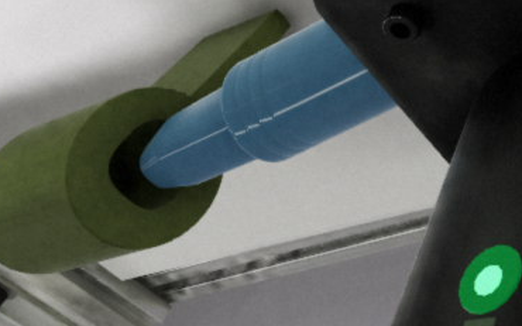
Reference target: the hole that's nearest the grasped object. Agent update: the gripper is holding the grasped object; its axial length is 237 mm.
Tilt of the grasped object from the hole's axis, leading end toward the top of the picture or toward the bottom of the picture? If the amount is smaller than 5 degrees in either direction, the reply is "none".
down
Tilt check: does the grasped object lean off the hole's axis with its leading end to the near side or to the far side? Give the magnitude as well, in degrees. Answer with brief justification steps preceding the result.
Leading end at x=163, y=160
50 mm back along its center line: x=304, y=90
If it were straight, that would be at x=287, y=120
The difference has a component of 26.8 px to the far side
At about 2.82 px/mm, that's 26.8 / 2.82 = 9.5 mm
Its back end leans asin(9.5 / 50) = 11° that way, so its leading end points to the near side
Answer: near side, 11 degrees
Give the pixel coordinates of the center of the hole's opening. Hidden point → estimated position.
x=155, y=163
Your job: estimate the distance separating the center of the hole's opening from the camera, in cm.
24.0 cm
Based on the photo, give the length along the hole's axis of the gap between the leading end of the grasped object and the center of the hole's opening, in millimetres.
3.5 mm
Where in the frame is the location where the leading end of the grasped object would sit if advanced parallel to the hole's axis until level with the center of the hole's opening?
x=155, y=162
